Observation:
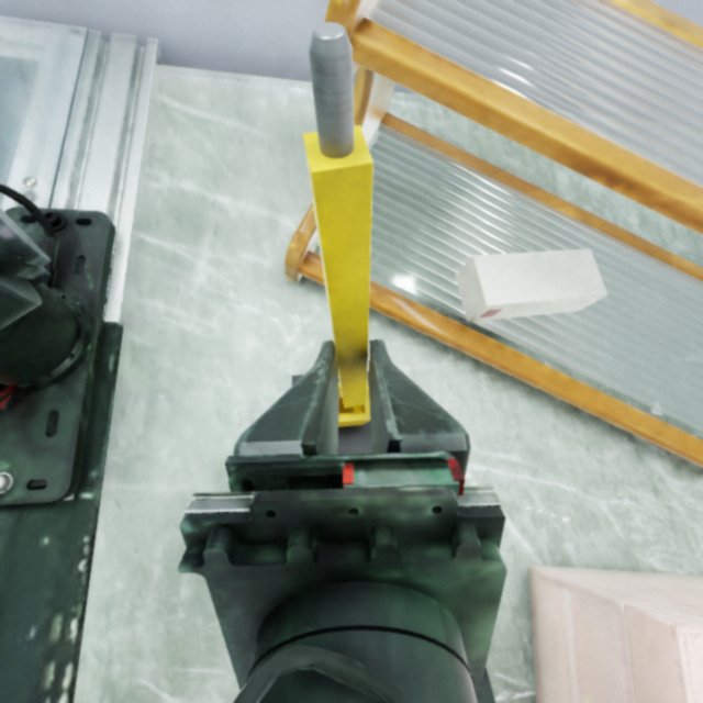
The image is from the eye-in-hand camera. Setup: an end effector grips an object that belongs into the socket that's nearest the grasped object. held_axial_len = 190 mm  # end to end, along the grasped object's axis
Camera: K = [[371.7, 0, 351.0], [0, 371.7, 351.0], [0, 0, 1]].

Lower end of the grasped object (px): (353, 397)
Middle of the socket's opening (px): (350, 400)
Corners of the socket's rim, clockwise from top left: (335, 388), (361, 387), (364, 413), (338, 415)
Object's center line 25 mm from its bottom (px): (352, 382)
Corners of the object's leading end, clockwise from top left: (341, 389), (361, 385), (365, 404), (345, 408)
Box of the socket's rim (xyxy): [335, 387, 364, 415]
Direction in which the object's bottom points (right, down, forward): [0.03, 0.45, 0.89]
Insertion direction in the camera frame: [-0.17, 0.30, 0.94]

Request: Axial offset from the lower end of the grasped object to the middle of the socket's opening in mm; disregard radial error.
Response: Can't tell exactly from nearly end-on: about 0 to 12 mm. A side view would settle it.
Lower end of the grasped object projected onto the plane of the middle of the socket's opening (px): (352, 398)

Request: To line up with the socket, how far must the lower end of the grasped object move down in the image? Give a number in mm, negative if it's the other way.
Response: 1.7

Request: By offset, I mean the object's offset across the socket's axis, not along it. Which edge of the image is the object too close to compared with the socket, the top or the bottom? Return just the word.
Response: top

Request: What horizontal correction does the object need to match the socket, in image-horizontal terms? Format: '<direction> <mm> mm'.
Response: left 1.4 mm

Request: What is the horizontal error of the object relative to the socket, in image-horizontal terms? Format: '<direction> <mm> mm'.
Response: right 1.4 mm

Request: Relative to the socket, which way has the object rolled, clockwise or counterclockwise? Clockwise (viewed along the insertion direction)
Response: Counterclockwise

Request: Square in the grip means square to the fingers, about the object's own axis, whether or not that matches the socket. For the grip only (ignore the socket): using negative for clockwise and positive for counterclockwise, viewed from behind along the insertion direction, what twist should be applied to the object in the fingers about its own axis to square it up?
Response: -10°

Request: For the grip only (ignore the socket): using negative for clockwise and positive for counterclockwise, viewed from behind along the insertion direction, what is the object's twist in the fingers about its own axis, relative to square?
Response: 10°

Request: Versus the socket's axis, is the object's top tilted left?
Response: Yes

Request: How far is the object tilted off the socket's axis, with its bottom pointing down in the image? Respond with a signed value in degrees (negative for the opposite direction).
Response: 9

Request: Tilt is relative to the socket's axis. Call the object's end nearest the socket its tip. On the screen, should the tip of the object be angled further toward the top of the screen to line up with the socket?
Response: Yes
